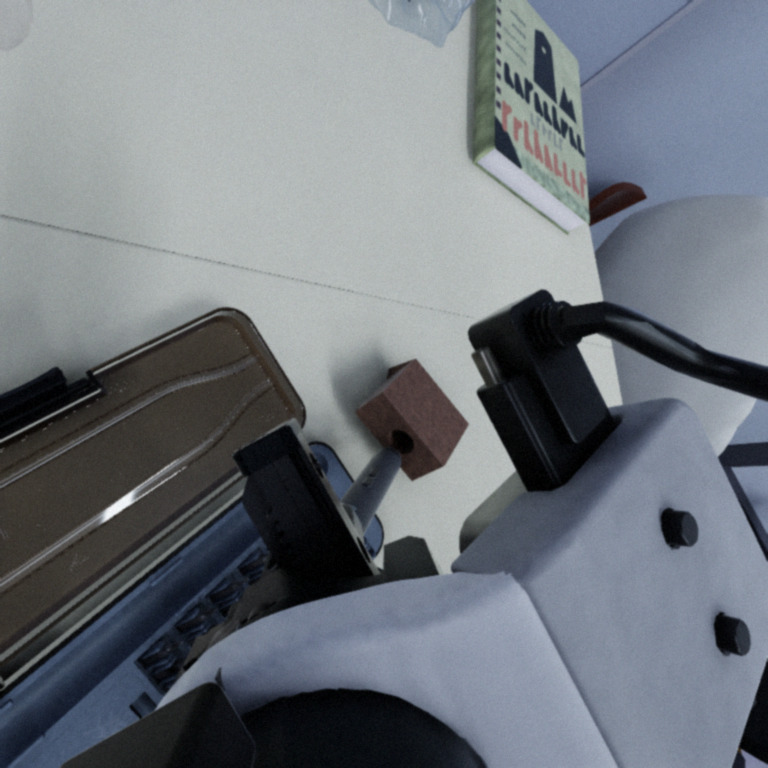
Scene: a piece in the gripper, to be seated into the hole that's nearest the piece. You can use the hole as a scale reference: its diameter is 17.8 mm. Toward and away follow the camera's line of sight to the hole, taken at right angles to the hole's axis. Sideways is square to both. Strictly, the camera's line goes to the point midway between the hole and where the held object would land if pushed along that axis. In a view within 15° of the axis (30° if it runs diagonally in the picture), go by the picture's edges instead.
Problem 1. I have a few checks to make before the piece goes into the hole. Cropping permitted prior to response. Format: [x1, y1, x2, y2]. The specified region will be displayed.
[300, 390, 430, 520]
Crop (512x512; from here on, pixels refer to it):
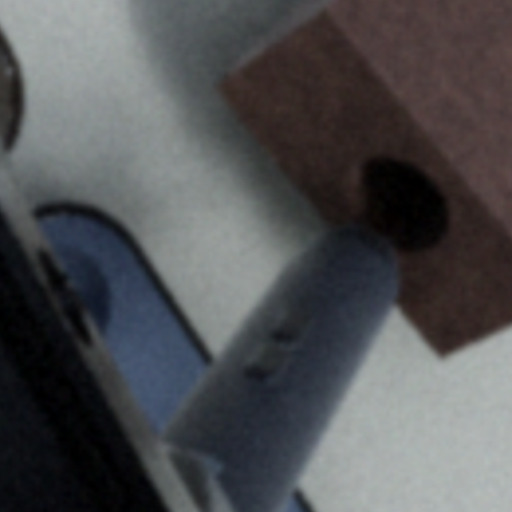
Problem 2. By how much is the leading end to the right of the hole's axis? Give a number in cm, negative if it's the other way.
-0.03
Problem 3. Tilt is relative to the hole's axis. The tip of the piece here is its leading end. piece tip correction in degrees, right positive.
2
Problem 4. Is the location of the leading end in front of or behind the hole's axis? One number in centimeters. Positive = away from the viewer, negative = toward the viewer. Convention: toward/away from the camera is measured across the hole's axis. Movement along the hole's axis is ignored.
0.45
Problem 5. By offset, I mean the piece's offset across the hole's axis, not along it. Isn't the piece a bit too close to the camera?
No
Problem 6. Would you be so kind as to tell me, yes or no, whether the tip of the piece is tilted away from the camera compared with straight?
Yes
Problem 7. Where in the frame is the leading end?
(377, 227)
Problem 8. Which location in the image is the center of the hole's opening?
(397, 205)
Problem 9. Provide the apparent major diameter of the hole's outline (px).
113 px
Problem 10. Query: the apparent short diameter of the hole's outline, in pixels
82 px
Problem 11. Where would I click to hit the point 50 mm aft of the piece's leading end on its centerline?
(291, 362)
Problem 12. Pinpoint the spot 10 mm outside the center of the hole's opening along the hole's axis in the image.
(368, 242)
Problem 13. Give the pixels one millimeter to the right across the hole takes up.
6.5
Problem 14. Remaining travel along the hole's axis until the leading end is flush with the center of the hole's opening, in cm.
0.19 cm
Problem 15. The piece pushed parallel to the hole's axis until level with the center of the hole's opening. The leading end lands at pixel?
(382, 220)
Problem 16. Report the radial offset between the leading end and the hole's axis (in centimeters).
0.45 cm
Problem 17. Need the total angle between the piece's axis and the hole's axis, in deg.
21 deg
